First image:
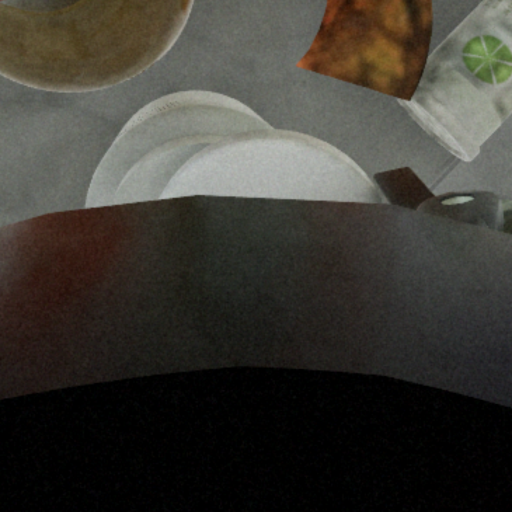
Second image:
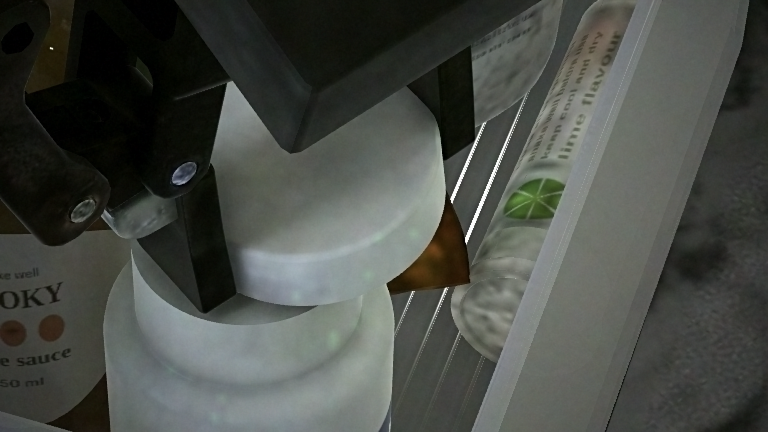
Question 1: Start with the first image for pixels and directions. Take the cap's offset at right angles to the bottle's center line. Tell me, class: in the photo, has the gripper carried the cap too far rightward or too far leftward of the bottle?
It has carried it too far rightward.

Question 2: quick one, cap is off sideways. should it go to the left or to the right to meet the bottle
to the left

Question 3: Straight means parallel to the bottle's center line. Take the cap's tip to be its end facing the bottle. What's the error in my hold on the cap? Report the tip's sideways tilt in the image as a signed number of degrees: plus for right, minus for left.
6°
